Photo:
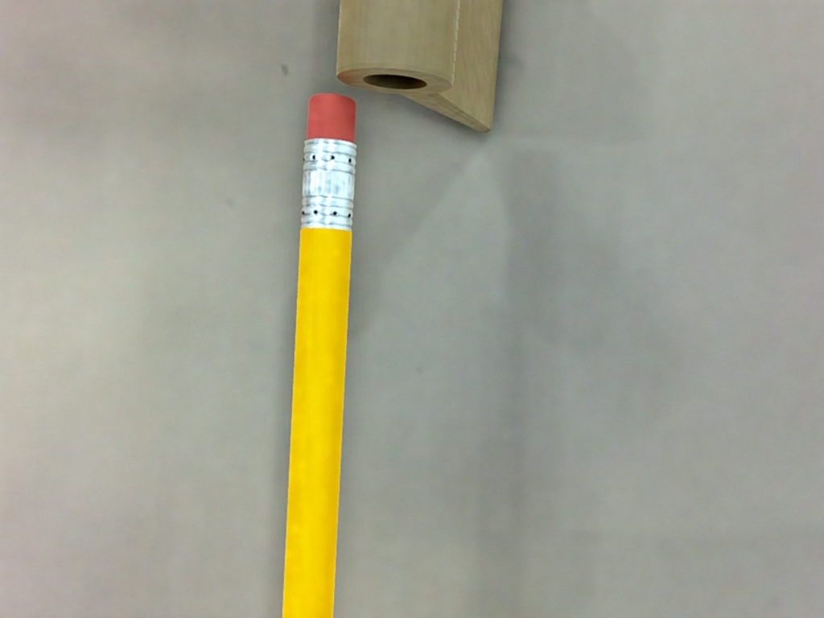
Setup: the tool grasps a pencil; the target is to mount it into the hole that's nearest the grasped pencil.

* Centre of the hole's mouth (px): [394, 82]
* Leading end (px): [332, 99]
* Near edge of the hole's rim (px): [396, 74]
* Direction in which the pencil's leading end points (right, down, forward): [0.05, -1.00, -0.04]
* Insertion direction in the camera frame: [0.07, -0.99, -0.13]
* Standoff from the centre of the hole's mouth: 2 mm
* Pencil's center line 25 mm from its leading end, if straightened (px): [323, 276]
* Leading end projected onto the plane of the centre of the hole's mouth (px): [333, 80]

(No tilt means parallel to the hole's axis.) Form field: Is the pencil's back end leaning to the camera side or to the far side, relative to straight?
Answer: The back end leans 5° to the camera side.

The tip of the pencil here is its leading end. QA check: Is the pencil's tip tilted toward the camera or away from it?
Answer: The tip is tilted 5° away from the camera.

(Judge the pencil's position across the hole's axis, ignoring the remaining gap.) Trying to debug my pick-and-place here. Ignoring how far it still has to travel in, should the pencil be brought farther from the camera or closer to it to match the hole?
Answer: Closer

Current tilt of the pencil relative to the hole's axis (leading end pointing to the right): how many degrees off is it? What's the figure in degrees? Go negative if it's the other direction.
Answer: -1
